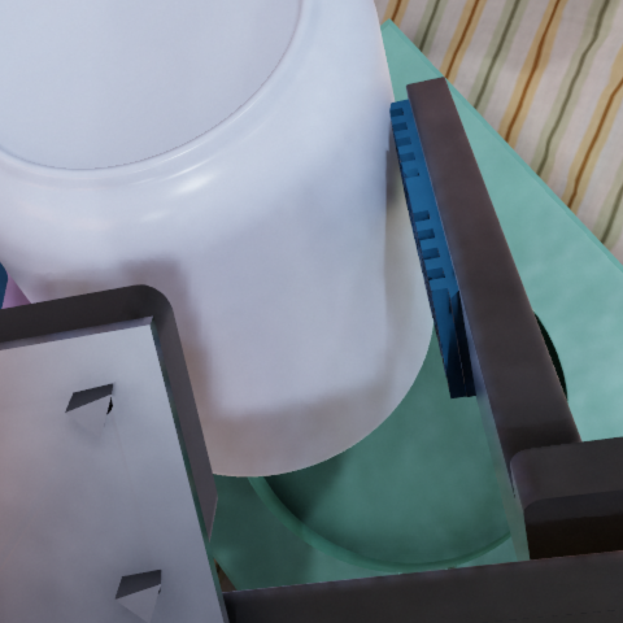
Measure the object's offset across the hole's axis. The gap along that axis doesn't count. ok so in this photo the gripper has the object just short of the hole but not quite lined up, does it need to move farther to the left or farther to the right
farther to the right

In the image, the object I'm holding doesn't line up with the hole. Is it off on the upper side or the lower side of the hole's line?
upper

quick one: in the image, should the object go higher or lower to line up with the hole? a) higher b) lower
b

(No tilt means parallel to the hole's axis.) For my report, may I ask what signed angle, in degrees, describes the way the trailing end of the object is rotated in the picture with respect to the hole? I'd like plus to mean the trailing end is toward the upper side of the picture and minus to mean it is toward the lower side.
+25°
